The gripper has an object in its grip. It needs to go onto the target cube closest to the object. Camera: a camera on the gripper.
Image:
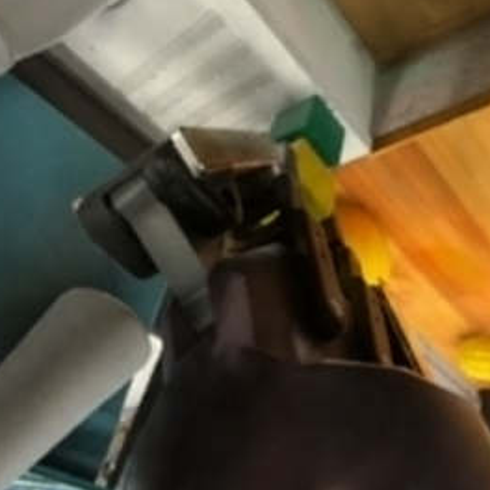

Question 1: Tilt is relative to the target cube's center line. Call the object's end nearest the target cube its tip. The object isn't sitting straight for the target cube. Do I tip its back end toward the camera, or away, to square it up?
Away
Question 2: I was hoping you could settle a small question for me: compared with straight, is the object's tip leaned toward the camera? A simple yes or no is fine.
No
